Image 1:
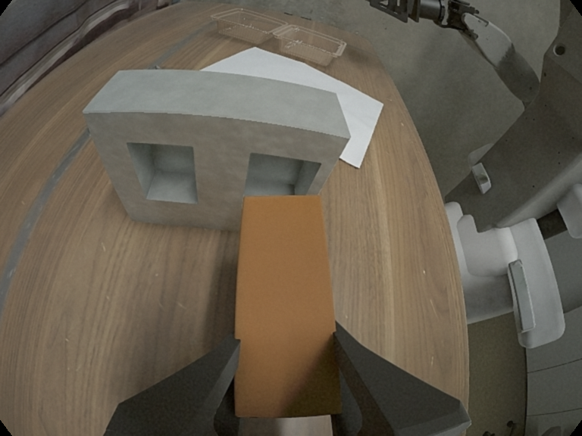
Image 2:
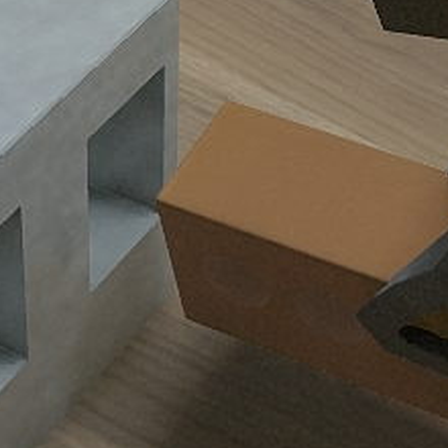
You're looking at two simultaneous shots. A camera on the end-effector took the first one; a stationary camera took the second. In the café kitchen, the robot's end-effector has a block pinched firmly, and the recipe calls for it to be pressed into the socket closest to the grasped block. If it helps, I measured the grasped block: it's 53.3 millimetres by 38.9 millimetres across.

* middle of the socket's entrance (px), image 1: [277, 187]
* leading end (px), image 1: [282, 223]
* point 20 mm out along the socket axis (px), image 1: [277, 215]
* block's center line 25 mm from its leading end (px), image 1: [283, 262]
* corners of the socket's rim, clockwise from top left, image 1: [250, 152], [322, 163], [296, 213], [241, 208]
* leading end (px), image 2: [204, 209]
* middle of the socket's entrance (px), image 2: [127, 179]
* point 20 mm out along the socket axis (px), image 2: [189, 203]
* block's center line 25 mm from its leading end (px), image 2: [283, 237]
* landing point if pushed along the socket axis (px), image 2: [135, 183]
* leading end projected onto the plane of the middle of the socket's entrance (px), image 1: [282, 192]
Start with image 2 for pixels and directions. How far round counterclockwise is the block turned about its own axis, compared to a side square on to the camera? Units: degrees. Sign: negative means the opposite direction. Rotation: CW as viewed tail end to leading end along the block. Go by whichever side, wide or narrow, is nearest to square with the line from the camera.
-33.1
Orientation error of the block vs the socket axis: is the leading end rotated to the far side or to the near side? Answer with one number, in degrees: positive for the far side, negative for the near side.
+2.6
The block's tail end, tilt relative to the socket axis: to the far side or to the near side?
near side
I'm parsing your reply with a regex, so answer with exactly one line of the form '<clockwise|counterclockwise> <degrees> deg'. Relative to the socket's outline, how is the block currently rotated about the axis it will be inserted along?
counterclockwise 13.6 deg
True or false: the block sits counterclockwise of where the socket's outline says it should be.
True.
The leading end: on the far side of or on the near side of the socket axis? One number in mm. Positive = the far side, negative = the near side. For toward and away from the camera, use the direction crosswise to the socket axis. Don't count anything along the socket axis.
+6.0
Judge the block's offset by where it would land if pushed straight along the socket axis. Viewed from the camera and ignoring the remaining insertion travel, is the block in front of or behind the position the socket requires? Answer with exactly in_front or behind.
behind
